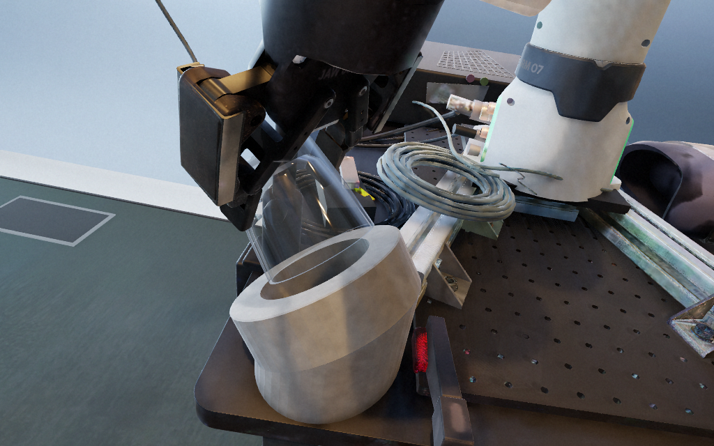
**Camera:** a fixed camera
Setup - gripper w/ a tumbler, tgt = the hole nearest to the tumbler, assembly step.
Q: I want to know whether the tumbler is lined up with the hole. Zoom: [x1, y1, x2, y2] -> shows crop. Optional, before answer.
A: [230, 140, 450, 360]
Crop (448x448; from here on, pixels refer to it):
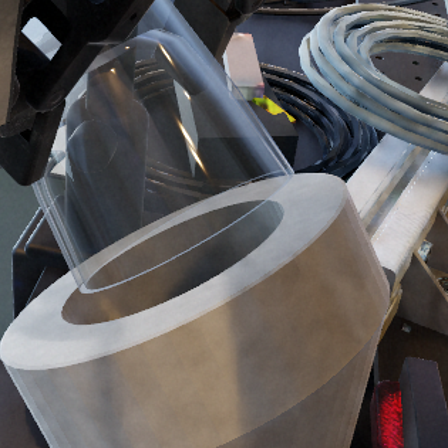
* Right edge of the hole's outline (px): (280,204)
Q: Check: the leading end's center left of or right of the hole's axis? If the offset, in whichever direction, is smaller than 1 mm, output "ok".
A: Right
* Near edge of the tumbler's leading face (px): (197,245)
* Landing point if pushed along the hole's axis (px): (199,253)
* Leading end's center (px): (187,228)
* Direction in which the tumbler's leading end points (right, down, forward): [0.48, 0.87, 0.12]
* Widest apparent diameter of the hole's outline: 246 px
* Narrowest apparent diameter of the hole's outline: 65 px
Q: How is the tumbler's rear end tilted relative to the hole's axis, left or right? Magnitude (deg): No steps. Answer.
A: Left, 3.4°
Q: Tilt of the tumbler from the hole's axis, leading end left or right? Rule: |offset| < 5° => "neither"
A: neither
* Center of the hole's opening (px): (172,257)
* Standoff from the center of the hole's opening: 9 mm
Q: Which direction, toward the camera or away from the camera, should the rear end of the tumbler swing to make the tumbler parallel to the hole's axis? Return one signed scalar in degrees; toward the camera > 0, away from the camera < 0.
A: 5.8
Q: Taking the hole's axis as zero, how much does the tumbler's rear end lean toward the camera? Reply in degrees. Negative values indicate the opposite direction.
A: -5.8
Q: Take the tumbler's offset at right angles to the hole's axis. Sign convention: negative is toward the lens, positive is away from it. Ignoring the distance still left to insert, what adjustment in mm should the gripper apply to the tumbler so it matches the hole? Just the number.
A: 11
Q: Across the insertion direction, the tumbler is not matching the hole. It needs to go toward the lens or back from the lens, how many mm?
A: Back from the lens, 11 mm.
